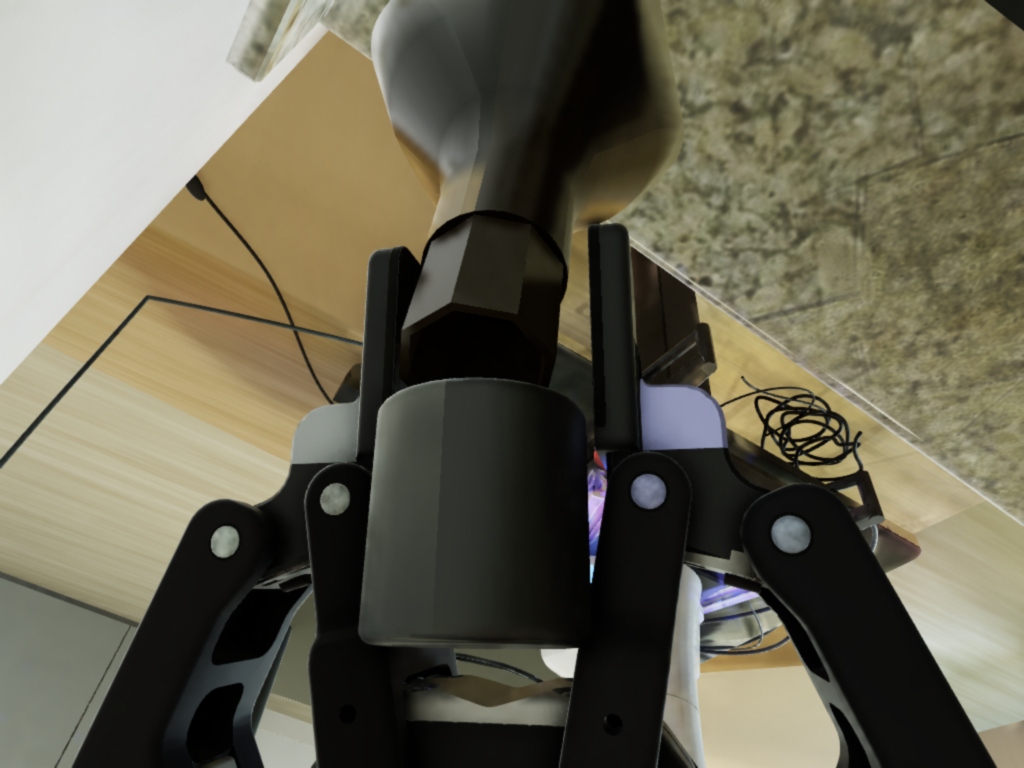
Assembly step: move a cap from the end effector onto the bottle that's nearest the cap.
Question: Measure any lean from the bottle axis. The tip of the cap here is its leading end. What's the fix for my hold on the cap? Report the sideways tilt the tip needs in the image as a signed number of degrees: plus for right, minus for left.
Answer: 8°

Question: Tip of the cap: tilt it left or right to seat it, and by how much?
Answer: Right by 8°

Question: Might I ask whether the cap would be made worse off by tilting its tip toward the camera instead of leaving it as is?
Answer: Yes

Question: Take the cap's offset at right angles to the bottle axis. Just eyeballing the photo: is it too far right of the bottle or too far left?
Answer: It's too far right.

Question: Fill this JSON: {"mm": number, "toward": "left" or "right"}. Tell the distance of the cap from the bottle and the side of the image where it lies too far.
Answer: {"mm": 2.5, "toward": "right"}

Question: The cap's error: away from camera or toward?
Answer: Away from the camera.

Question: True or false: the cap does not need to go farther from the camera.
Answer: True

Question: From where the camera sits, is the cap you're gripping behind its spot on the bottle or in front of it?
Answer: Behind
